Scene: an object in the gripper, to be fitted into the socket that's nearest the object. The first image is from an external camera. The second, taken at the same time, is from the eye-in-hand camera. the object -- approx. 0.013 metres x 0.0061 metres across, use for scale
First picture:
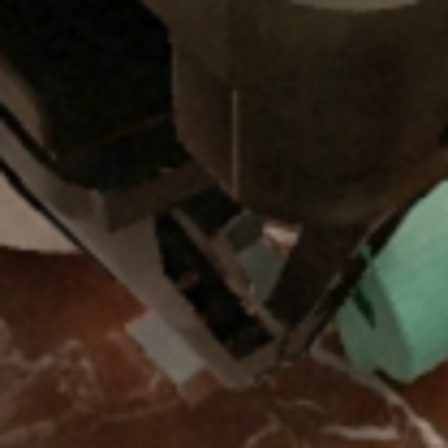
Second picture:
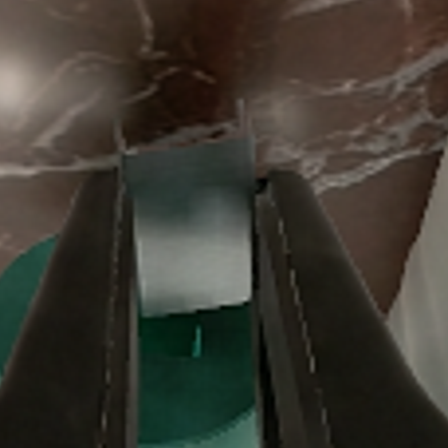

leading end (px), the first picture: (288, 272)
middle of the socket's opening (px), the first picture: (346, 280)
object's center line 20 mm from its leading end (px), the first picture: (177, 355)
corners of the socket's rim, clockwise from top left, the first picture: (318, 229), (374, 308), (374, 331), (320, 255)
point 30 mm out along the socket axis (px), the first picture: (160, 385)
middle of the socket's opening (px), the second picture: (134, 323)
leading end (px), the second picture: (193, 289)
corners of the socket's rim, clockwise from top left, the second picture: (73, 289), (202, 305), (199, 358), (63, 341)
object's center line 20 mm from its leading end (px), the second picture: (185, 151)
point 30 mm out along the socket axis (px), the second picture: (157, 117)
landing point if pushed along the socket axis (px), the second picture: (188, 325)
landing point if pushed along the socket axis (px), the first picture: (324, 252)
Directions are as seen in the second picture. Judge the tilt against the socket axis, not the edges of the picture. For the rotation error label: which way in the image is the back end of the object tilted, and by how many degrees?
Left, 8.6°
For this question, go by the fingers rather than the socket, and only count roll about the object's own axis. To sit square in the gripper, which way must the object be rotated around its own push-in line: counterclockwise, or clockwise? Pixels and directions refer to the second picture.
It must be rotated clockwise, by 7.8 degrees.
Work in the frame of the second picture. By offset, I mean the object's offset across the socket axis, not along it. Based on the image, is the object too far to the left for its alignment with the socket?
No
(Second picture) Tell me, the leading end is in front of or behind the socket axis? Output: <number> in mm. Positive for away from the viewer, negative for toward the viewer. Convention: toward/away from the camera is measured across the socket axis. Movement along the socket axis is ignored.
1
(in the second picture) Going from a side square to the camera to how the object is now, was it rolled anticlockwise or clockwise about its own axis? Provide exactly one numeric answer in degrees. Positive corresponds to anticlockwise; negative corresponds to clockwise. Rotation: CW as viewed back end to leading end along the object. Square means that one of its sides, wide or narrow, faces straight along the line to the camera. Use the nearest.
7.5
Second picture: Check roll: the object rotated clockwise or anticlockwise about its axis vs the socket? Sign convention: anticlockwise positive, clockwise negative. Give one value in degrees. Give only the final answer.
13.2
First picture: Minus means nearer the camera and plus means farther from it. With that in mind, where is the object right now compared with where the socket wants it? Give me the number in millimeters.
+3 mm
